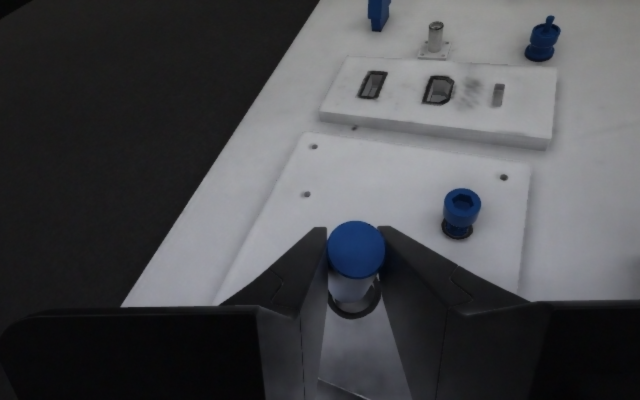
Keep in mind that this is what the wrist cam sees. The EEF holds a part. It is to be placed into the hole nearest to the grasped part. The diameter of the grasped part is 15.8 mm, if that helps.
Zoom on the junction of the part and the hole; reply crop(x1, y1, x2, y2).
crop(270, 190, 430, 350)
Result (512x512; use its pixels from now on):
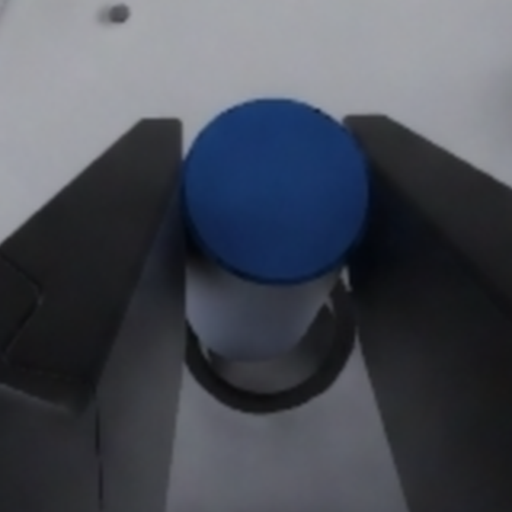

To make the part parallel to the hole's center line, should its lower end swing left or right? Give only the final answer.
right

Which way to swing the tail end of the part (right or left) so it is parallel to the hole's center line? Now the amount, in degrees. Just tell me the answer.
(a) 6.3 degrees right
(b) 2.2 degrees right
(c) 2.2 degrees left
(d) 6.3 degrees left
d

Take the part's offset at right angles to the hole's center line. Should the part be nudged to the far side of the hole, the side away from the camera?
No

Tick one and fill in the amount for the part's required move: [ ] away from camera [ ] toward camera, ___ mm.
Toward camera, 2.9 mm

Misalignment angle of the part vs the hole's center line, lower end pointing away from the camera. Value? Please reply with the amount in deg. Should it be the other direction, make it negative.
13.5

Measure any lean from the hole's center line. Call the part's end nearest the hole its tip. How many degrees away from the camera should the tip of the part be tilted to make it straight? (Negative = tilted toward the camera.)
-13.5°
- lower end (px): (248, 296)
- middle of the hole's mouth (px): (265, 323)
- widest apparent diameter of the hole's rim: 138 px
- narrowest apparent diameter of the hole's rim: 134 px
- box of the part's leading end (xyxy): [183, 231, 314, 363]
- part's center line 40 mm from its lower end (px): (269, 215)
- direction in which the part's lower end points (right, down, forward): [0.03, 0.39, 0.92]
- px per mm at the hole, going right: 8.2
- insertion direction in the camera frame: [0.20, 0.55, 0.81]
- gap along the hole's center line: 2.7 mm
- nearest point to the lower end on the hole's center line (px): (262, 315)
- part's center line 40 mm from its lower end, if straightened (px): (189, 140)
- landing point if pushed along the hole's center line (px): (251, 304)
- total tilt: 14.9 degrees
